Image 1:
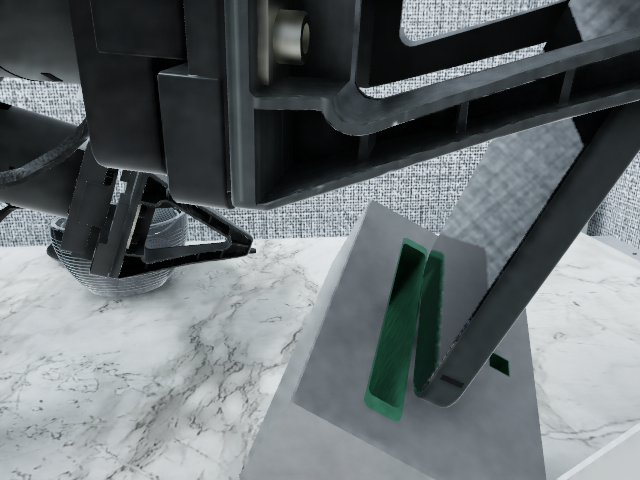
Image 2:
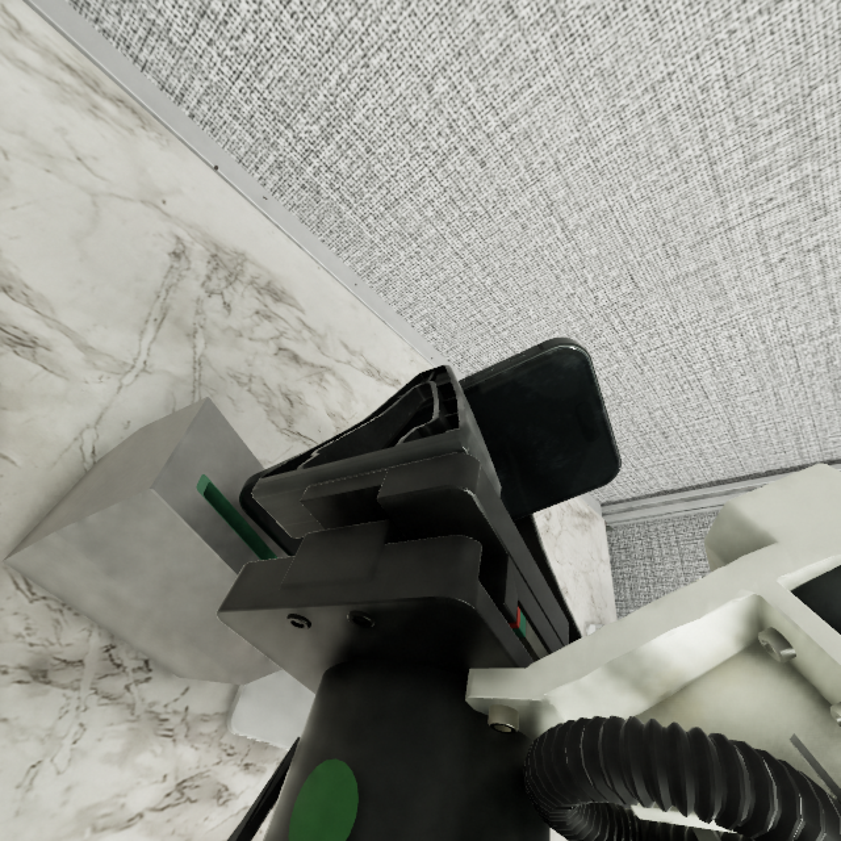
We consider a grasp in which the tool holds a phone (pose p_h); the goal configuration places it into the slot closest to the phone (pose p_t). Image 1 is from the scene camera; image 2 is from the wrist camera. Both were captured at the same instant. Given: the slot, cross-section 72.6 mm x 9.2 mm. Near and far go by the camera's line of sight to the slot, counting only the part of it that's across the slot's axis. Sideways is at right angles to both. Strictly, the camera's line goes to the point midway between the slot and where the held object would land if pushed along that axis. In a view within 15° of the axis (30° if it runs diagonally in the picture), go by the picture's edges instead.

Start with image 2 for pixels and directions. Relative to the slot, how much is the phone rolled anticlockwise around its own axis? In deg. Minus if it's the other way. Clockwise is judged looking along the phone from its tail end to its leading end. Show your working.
Across its leading end, its midline runs from [238, 499] to [319, 580]
Matched to the slot, that would run from [238, 498] to [319, 581]
So it's rolled about 1° anticlockwise
=> 1
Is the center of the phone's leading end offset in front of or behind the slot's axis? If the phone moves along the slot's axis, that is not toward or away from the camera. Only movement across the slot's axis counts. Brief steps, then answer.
Image 2: leading end at [281, 543], slot at [260, 548]
Image 1: leading end at [429, 328], slot at [402, 310]
Let g be the gap along the axis, d the offset away from image 2's camera, and s the offset downward in image 2
s ≈ 1.8 mm
In image 2 it looks 9.0 mm out along the axis: 0.88 g + 0.47 d = 9.0
In image 1 it looks 9.0 mm across the axis (right is positive): 0.93 d - 0.37 s = 9.0
Solving: g = 4.7 mm, d = 10.4 mm
=> behind
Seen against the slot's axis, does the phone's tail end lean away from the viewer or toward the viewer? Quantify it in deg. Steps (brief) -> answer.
If it were straight, the phone would be seen about 64° from end-on
It's seen about 58° from end-on
Its tail end leans 64 - 58 = 6° toward the viewer, so its leading end points away from the viewer
=> 6° toward
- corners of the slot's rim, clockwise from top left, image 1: [403, 242], [426, 254], [400, 410], [367, 392]
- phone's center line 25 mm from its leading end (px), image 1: [472, 260]
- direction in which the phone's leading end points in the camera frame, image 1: [-0.34, 0.80, 0.50]
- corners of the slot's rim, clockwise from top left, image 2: [209, 480], [305, 589], [303, 606], [202, 495]
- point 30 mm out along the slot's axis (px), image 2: [324, 520]
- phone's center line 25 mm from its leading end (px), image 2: [330, 522]
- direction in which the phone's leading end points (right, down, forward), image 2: [-0.90, 0.41, 0.18]
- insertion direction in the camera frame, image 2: [-0.91, 0.40, 0.07]
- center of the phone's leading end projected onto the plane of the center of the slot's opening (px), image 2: [272, 547]
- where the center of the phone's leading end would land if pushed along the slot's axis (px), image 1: [420, 338]
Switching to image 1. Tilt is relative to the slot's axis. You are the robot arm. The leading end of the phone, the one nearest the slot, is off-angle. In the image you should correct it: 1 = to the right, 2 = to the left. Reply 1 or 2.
2
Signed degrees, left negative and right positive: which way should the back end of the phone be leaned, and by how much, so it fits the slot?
+6°
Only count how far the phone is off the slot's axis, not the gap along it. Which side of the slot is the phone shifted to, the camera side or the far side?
The camera side, 5.2 mm.
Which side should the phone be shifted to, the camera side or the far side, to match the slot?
The far side, 5.2 mm.
